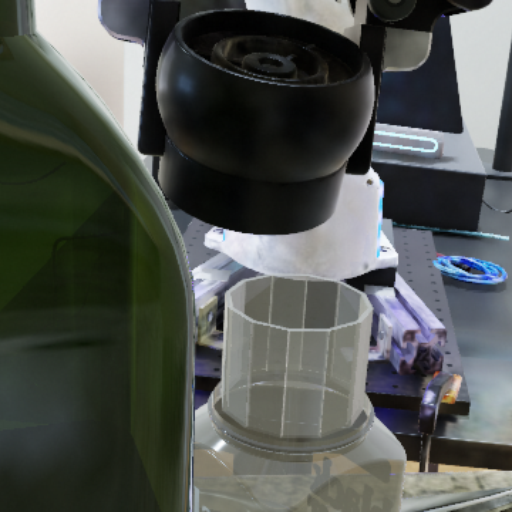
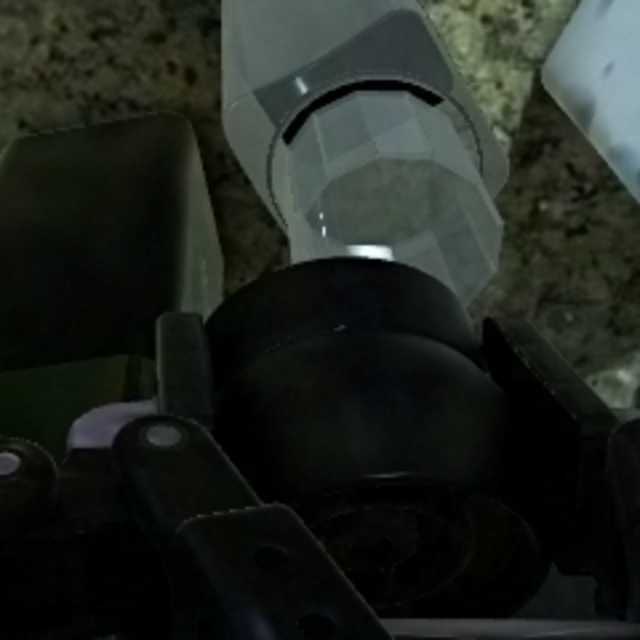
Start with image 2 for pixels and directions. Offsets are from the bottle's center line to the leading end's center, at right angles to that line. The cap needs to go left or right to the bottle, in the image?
Right
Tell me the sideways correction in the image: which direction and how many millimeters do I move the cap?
Right, 16 mm
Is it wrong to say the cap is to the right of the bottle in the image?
Yes
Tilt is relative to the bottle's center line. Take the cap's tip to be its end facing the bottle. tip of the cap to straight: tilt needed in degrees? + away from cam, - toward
+14°
